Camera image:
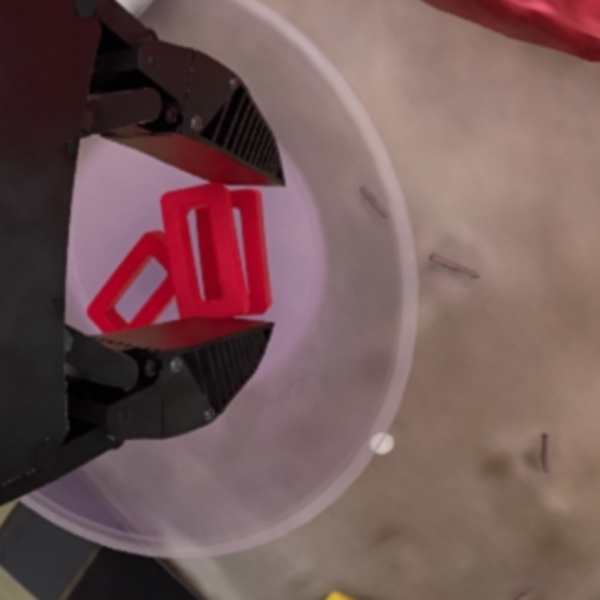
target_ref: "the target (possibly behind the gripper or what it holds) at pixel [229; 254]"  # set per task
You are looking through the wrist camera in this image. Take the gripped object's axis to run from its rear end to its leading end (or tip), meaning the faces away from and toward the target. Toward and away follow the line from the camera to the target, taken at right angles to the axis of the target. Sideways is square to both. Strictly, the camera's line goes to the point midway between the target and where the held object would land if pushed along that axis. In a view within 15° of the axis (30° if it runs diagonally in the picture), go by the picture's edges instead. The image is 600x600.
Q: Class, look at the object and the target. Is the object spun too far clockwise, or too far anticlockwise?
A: anticlockwise
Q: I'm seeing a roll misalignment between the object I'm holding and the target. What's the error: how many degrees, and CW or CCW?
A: 7° CCW
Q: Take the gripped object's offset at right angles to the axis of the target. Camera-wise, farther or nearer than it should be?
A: Farther
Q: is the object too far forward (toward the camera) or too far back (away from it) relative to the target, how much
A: too far back, 6 mm
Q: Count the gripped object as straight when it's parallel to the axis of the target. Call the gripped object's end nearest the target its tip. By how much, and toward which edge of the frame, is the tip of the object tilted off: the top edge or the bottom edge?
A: 7° toward the bottom edge
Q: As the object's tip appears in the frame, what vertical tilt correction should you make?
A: Tip tilted up
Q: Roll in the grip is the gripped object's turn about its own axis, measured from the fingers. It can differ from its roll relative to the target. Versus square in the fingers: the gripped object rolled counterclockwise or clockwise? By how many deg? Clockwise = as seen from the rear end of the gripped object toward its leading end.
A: 15° counterclockwise
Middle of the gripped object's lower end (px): (208, 254)
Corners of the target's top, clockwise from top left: (192, 192), (255, 187), (268, 315), (206, 319)
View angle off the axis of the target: 17°
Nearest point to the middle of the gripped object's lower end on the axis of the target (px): (226, 255)
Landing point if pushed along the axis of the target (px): (211, 252)
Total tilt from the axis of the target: 8°
